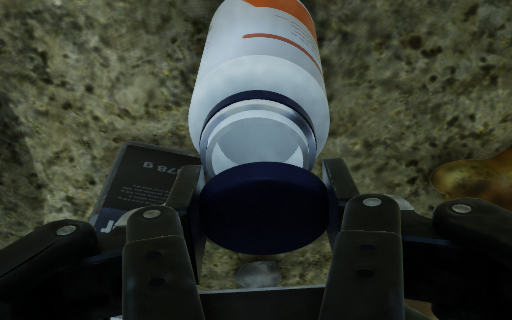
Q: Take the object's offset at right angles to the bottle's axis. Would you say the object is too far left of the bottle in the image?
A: No

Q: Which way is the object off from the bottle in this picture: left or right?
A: right

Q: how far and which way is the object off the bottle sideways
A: 2.4 mm right

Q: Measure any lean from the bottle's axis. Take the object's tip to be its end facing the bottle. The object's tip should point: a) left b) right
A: b

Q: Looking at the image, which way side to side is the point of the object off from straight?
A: Left

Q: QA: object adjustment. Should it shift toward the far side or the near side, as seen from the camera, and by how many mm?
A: Near side, 2.8 mm

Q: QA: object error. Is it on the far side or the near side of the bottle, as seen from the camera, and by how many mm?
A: Far side, 2.8 mm

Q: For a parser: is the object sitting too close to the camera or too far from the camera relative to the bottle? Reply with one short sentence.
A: It is too far from the camera.

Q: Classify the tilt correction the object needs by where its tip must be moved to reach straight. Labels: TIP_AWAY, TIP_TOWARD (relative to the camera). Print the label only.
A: TIP_AWAY

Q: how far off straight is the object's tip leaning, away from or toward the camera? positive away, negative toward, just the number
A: -13.8°
